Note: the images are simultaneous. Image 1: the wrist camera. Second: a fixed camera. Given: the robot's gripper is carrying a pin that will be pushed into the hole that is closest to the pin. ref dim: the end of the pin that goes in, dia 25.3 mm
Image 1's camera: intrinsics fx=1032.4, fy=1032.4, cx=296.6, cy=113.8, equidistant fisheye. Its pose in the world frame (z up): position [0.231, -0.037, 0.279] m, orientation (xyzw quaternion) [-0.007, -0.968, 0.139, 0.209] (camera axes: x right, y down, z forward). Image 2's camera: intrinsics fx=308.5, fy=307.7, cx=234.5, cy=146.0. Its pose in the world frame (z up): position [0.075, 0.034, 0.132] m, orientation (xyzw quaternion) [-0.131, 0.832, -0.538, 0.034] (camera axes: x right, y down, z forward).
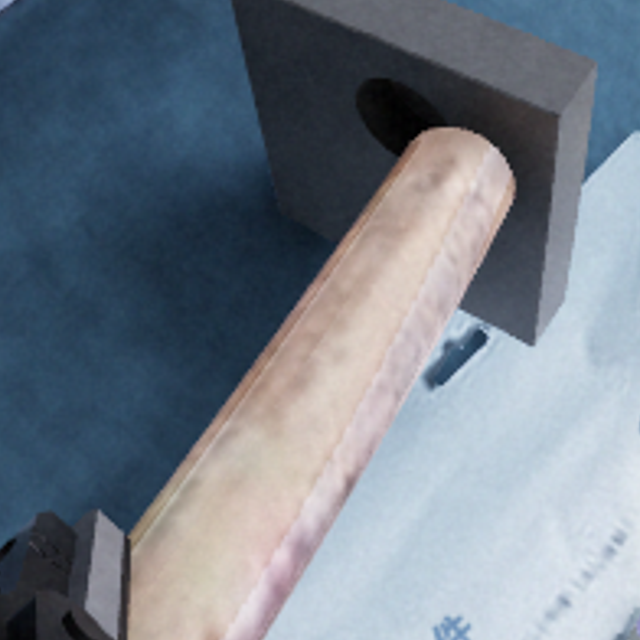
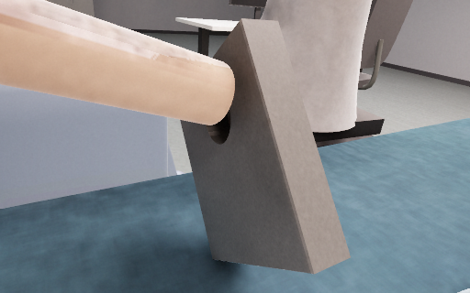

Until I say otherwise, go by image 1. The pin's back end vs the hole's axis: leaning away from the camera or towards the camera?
towards
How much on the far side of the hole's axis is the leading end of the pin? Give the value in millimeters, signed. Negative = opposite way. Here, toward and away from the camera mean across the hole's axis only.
-10
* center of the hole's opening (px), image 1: [404, 124]
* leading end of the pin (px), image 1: [461, 171]
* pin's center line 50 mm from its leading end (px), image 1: [365, 328]
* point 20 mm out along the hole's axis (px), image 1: [353, 183]
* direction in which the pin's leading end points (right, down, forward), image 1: [0.46, -0.53, 0.71]
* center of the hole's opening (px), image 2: [216, 115]
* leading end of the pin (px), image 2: [219, 95]
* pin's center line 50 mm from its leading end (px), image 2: [83, 58]
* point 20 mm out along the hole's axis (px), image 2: [174, 119]
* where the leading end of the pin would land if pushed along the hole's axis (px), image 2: [233, 94]
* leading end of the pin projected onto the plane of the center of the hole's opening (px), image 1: [477, 151]
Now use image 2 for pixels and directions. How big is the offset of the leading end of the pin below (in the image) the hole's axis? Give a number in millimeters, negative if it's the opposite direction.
-9
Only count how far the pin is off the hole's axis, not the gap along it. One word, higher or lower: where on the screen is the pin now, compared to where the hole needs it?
higher
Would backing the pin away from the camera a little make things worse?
No
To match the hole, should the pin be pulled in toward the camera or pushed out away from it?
Pushed out
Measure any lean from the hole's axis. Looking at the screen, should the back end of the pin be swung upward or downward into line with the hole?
downward
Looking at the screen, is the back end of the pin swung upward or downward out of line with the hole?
upward
